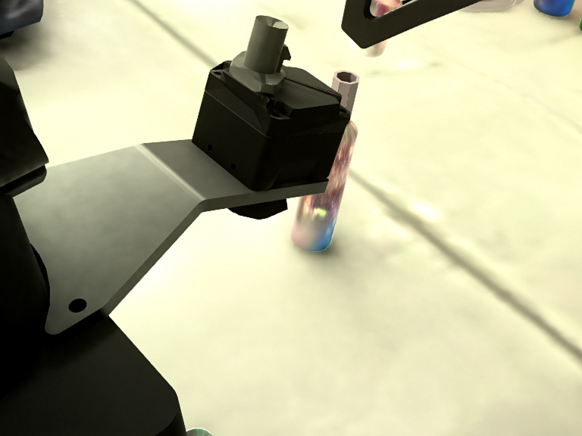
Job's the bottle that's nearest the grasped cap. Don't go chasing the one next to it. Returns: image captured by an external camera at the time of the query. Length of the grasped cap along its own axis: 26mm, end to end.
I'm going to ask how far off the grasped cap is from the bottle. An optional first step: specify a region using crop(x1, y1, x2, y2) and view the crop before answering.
crop(280, 0, 440, 160)
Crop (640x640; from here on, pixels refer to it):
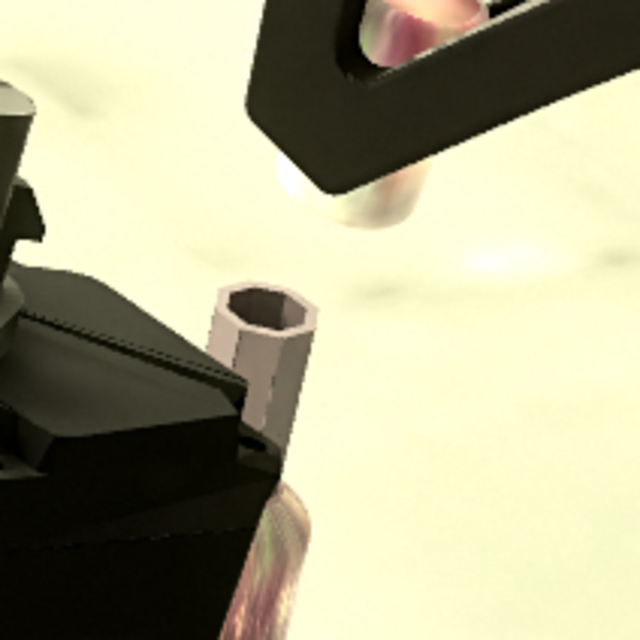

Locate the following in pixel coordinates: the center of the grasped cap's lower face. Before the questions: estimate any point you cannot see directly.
(343, 191)

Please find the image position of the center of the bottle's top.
(267, 308)

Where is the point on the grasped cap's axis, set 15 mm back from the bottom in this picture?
(387, 77)

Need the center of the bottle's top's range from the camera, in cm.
40.5 cm

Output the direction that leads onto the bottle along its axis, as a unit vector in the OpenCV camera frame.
[-0.15, 0.77, 0.62]

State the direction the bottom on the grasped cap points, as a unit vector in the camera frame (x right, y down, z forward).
[-0.27, 0.71, 0.65]

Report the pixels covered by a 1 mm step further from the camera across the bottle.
4.2

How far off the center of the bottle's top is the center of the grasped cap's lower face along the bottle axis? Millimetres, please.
16 mm

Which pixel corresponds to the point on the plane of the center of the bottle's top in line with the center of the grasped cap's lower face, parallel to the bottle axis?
(315, 313)

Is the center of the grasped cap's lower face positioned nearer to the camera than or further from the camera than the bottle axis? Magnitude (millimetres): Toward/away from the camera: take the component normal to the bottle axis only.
1 mm further

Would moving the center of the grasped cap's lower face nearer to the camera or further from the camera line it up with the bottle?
Nearer

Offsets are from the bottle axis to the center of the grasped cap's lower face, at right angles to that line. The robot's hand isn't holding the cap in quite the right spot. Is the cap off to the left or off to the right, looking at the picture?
It's off to the right.

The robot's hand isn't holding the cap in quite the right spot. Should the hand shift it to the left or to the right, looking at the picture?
It should shift it to the left.

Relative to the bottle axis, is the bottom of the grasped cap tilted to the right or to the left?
Left

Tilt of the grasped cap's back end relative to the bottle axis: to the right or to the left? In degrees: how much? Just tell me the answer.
7.2° right
